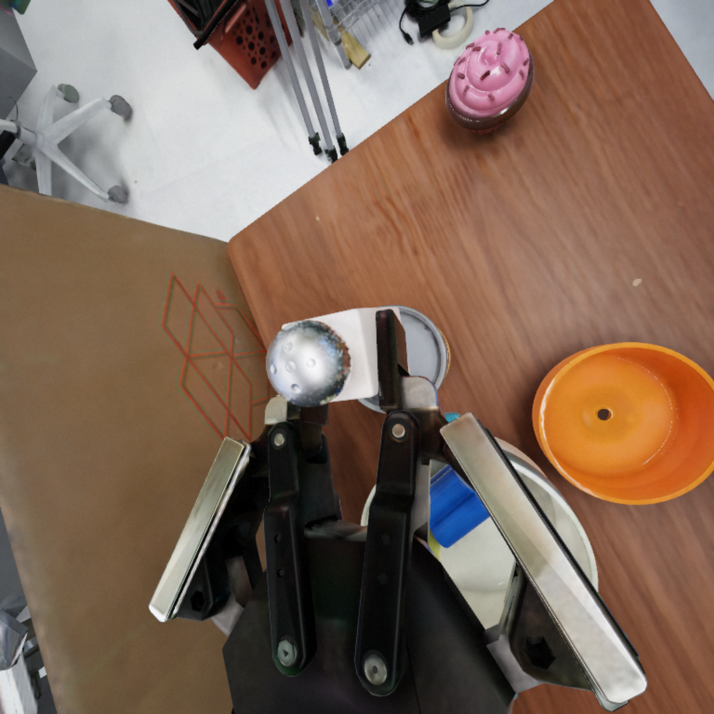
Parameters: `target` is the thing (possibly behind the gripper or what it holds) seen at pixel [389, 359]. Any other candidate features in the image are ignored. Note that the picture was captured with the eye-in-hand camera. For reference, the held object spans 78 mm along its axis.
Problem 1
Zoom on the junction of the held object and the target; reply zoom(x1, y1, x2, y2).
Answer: zoom(280, 210, 550, 480)
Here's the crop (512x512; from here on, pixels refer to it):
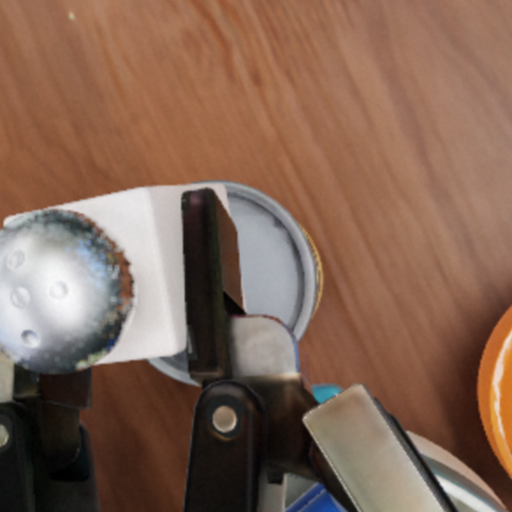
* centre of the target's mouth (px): [208, 284]
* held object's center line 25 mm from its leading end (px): [142, 270]
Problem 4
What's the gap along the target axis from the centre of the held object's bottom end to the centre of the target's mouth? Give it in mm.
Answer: Can't tell exactly from nearly end-on: probably 16 to 36 mm. A look from the side would settle it.
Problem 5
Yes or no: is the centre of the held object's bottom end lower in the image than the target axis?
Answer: no
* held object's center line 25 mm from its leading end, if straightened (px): [139, 263]
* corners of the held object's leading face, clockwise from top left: [101, 210], [225, 183], [249, 318], [124, 335]
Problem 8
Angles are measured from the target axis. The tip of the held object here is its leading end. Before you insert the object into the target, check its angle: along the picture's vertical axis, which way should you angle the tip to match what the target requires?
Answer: Down
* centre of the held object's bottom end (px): [172, 262]
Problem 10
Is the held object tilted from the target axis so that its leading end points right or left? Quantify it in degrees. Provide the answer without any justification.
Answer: left, 1°
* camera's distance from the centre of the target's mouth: 18.9 cm
